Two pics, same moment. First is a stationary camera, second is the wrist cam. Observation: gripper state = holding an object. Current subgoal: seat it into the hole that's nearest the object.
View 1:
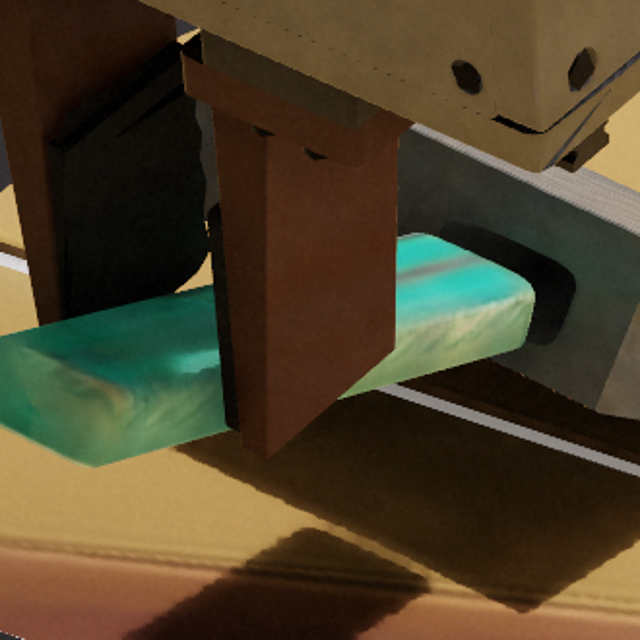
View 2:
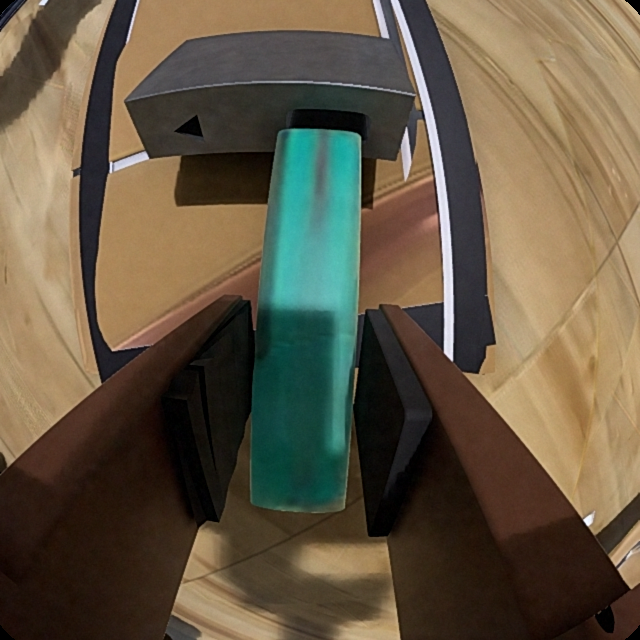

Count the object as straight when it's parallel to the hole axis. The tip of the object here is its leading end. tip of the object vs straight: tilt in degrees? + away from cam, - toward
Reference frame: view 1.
-3°
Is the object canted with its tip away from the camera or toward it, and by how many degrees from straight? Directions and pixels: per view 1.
Tip toward the camera, 3°
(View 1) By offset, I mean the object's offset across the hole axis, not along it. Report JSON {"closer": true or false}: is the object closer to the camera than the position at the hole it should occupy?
{"closer": false}
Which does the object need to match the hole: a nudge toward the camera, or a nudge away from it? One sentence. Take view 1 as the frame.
It needs a nudge toward the camera.
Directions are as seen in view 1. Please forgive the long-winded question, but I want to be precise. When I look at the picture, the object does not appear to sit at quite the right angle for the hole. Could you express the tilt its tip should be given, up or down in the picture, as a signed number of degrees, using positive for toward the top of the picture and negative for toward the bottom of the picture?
-15°
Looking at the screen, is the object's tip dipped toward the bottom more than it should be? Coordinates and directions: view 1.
No
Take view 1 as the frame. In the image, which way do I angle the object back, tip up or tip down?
Tip down
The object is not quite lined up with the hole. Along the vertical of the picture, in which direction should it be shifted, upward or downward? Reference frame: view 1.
Upward
